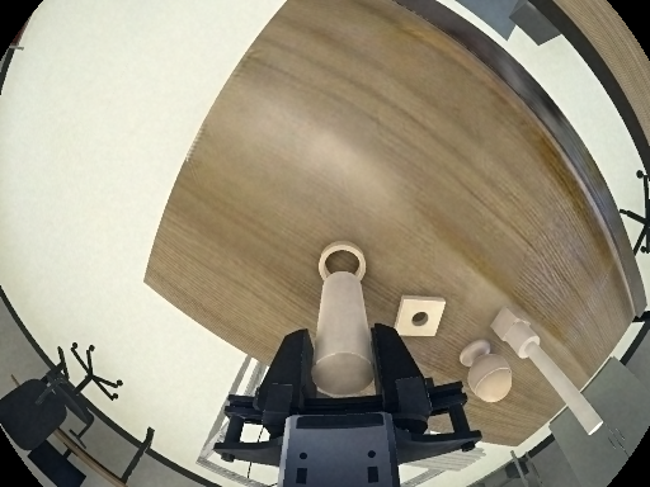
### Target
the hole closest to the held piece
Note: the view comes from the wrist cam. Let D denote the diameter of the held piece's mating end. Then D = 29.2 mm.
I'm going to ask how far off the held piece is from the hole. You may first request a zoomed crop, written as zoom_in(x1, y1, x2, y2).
zoom_in(260, 230, 450, 420)
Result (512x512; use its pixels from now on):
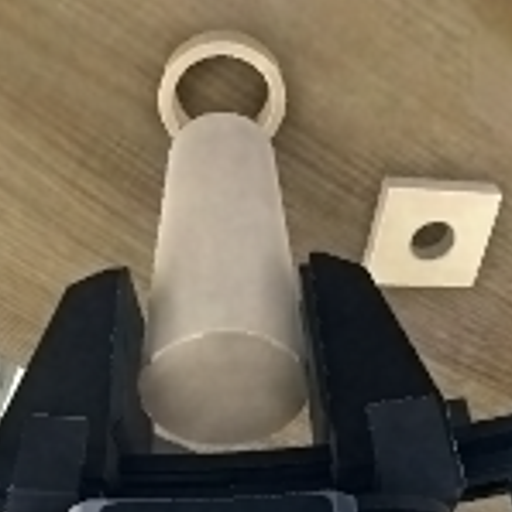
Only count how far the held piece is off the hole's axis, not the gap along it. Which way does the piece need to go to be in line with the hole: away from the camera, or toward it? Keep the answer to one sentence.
It needs to go toward the camera.
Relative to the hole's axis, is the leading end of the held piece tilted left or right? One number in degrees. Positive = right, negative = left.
-1
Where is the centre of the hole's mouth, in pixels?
x=222, y=103
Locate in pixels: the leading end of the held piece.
x=221, y=159
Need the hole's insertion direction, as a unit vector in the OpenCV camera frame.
[0.07, -0.28, 0.96]
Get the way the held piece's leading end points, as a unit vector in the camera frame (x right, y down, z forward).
[0.05, -0.28, 0.96]
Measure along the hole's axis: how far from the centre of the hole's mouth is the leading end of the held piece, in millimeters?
Hard to tell at this size: probably 24 to 47 mm. A closer look would settle it.
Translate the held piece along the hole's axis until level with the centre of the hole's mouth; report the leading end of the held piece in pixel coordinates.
x=221, y=114
